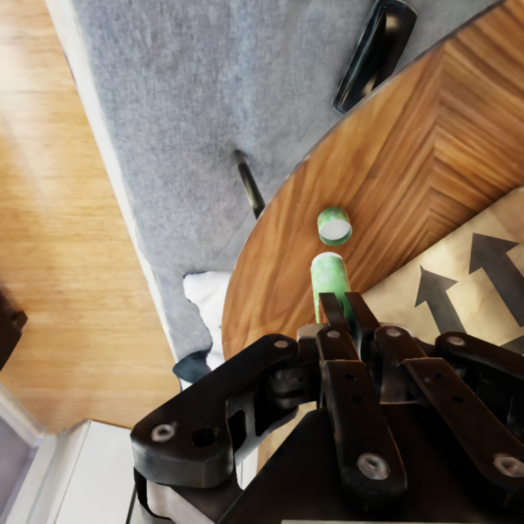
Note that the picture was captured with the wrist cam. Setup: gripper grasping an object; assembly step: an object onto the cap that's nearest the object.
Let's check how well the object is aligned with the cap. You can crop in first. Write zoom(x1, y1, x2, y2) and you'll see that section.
zoom(250, 190, 390, 330)
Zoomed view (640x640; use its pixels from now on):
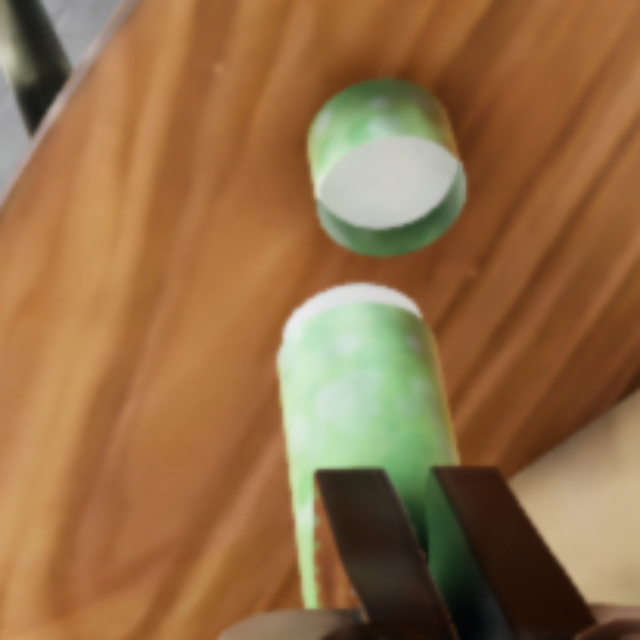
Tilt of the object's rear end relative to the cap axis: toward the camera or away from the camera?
Away
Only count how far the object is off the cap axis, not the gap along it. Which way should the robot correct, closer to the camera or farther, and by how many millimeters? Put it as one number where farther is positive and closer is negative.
-4 mm
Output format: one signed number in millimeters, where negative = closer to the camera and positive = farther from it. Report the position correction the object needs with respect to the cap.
-4
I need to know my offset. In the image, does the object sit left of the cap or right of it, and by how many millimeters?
Left of it, 8 mm
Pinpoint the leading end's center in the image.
(351, 325)
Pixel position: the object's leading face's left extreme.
(282, 338)
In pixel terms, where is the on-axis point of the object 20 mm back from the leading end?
(374, 462)
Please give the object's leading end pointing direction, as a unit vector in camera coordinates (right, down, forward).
[0.00, -0.74, 0.67]
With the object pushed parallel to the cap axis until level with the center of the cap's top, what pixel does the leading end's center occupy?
(331, 212)
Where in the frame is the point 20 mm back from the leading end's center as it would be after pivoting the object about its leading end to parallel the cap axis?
(372, 446)
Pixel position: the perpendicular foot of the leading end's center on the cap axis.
(411, 288)
